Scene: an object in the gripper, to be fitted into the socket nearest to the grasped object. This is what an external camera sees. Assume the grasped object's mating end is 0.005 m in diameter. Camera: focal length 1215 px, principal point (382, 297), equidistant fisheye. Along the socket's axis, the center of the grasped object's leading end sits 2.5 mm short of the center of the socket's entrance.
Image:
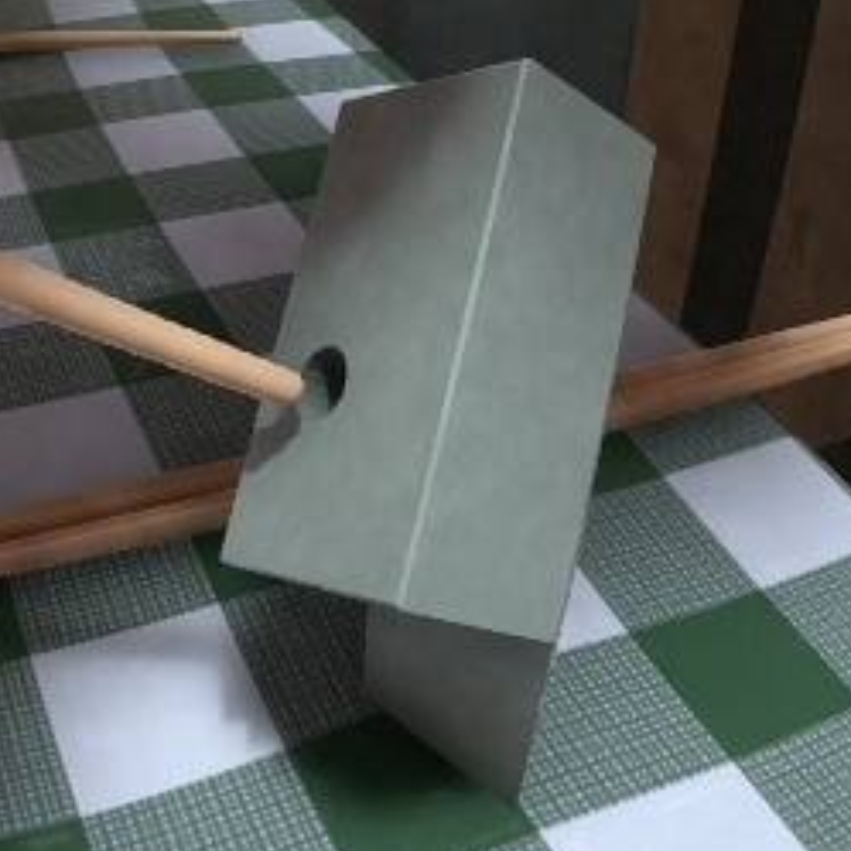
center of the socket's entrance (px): (320, 383)
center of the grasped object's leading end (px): (298, 393)
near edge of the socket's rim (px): (343, 392)
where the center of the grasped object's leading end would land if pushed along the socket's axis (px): (313, 398)
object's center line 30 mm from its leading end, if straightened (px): (83, 312)
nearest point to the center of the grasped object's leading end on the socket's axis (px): (305, 378)
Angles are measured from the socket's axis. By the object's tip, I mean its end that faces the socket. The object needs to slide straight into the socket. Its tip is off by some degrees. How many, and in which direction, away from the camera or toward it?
15 degrees, toward the camera.
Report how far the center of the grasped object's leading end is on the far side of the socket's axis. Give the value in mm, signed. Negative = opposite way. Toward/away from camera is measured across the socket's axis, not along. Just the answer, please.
0
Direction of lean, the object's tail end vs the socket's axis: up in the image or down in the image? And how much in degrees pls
0 degrees
